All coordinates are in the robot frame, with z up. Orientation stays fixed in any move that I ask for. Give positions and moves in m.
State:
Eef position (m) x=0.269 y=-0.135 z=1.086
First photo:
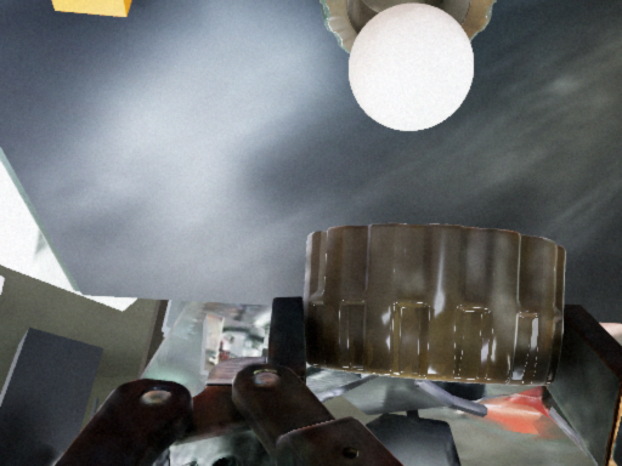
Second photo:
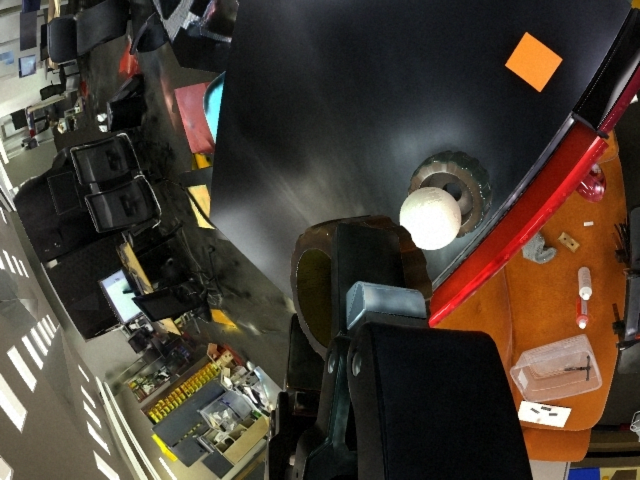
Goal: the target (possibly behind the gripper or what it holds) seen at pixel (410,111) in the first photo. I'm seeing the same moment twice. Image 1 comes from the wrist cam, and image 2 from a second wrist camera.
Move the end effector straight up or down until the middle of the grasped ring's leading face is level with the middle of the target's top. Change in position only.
x=0.000 y=0.000 z=-0.047
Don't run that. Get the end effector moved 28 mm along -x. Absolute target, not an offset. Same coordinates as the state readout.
x=0.241 y=-0.135 z=1.086
